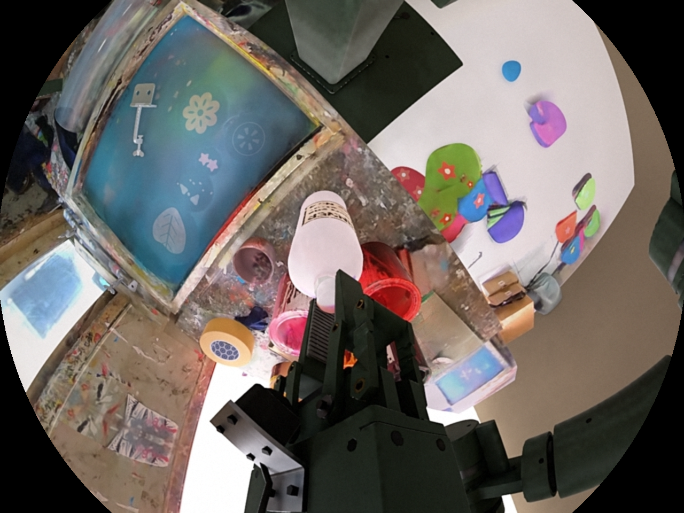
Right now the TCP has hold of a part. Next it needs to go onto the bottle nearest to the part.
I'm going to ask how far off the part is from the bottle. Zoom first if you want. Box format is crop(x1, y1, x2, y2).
crop(290, 240, 390, 340)
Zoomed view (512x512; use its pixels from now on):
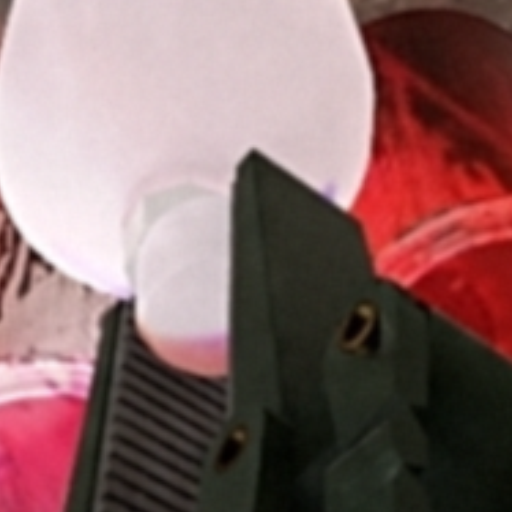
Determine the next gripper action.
Shift the part 5.6 mm left and 6.1 mm to the far side. Then slide it straight on.
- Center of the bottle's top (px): (188, 272)
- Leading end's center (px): (219, 261)
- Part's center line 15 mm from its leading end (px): (222, 314)
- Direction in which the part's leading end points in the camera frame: [-0.06, -0.44, 0.90]
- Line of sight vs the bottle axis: 36.2 degrees
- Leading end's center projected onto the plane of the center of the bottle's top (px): (217, 242)
